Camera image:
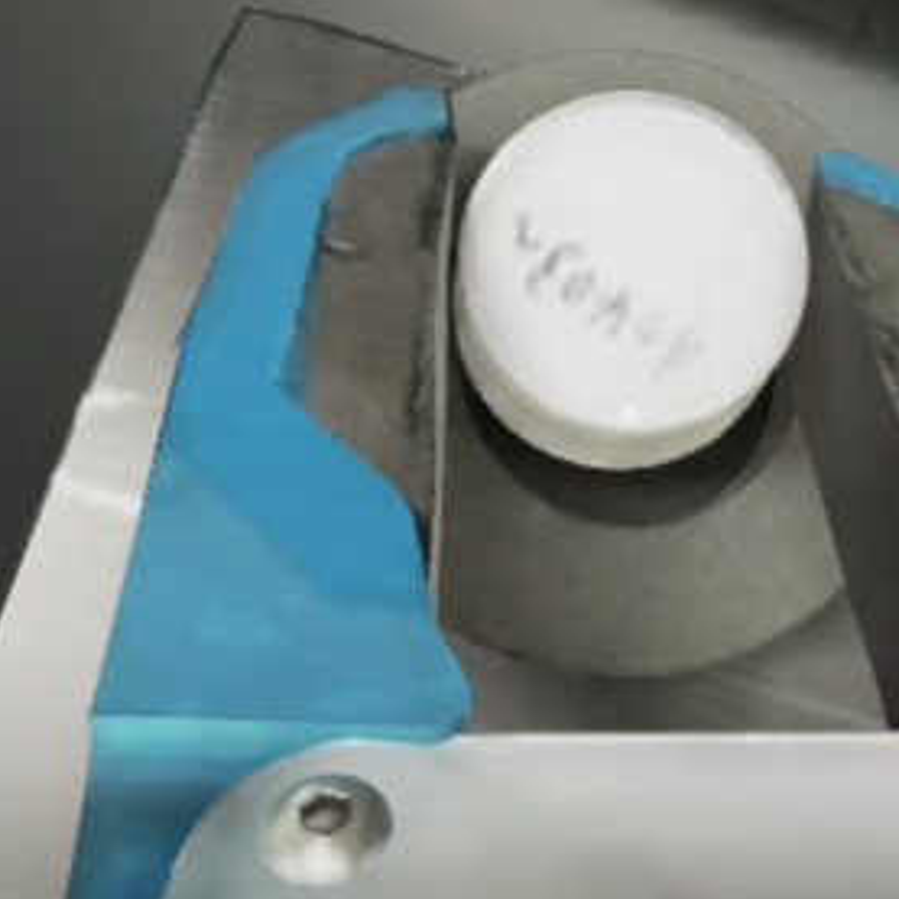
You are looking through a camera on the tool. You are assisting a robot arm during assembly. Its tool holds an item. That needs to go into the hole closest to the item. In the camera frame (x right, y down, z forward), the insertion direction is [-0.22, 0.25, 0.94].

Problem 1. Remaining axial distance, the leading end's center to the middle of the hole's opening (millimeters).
Can't tell exactly from nearly end-on: roughly 3 to 24 mm. A side view would settle it.
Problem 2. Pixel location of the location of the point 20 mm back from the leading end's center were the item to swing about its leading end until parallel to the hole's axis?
(653, 268)
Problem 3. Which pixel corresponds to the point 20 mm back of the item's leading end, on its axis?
(632, 264)
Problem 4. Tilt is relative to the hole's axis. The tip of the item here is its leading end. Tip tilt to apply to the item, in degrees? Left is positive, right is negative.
+7°
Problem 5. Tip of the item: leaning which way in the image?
Right
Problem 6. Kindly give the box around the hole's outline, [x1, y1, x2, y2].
[457, 175, 805, 527]
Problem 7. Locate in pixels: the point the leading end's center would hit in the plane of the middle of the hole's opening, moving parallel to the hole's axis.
(606, 315)
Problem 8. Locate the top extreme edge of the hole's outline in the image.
(636, 174)
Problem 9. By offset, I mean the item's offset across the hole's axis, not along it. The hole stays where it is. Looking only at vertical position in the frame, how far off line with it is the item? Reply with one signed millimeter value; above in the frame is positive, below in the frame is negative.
+4 mm
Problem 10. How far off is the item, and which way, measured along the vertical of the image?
4 mm toward the top
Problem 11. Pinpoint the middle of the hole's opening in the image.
(635, 345)
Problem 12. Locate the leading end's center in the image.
(619, 302)
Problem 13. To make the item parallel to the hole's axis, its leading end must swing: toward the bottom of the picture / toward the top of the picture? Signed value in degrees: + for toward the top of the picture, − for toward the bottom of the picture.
1
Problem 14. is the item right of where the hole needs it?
no
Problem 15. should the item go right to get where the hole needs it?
yes
